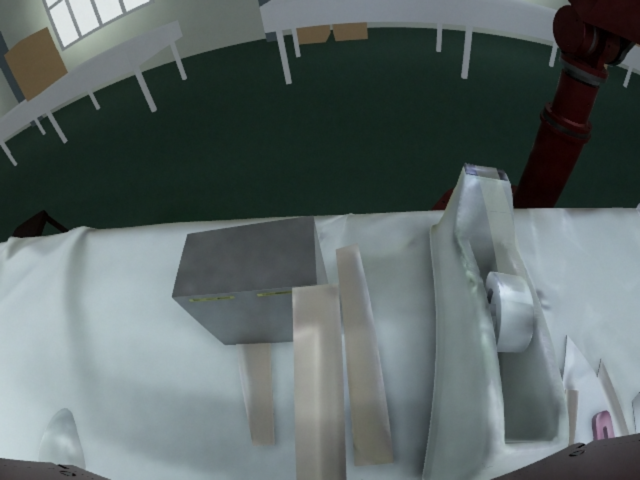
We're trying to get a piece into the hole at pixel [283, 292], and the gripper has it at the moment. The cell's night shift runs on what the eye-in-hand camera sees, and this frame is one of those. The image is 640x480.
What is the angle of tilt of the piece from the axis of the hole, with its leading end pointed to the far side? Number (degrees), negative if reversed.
-6
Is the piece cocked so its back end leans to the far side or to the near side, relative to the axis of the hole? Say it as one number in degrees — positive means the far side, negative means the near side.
+6
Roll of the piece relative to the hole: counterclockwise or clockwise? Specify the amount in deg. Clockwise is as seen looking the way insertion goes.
Clockwise, 5°
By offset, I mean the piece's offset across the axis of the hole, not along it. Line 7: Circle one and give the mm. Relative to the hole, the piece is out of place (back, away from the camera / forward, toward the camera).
Forward, toward the camera, 13 mm
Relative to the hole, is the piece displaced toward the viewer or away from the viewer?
Toward the viewer
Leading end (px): [315, 284]
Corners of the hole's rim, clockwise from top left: [261, 293], [304, 289], [305, 291], [262, 295]
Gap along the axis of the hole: 3 mm
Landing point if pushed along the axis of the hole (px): [314, 280]
